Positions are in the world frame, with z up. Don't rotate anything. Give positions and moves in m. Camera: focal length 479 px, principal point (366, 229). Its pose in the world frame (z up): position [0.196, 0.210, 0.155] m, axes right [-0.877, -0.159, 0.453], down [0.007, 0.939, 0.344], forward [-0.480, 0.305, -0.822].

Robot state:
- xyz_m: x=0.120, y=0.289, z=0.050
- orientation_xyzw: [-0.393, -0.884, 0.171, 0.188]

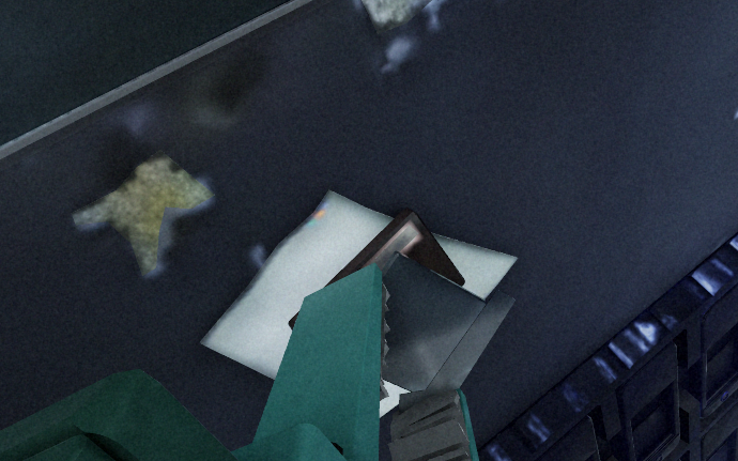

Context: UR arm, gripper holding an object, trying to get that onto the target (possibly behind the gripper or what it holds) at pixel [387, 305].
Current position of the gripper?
x=0.120, y=0.289, z=0.050
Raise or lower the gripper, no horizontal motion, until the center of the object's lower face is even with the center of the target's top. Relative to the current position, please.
x=0.000, y=0.000, z=-0.013
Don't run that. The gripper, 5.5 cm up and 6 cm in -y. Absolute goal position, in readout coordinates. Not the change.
x=0.120, y=0.229, z=0.105
